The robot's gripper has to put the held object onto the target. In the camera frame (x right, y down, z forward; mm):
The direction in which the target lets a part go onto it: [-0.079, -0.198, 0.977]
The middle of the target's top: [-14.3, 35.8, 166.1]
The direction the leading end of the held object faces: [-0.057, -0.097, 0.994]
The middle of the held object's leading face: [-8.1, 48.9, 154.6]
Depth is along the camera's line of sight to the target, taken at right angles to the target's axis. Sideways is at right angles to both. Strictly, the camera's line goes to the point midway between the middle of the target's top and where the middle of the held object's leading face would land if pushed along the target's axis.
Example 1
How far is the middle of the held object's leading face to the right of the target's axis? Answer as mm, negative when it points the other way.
5
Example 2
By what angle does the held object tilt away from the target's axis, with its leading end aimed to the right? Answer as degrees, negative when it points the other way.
1
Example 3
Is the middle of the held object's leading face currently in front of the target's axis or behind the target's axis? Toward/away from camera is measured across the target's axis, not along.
behind
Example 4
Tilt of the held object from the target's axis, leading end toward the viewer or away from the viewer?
away
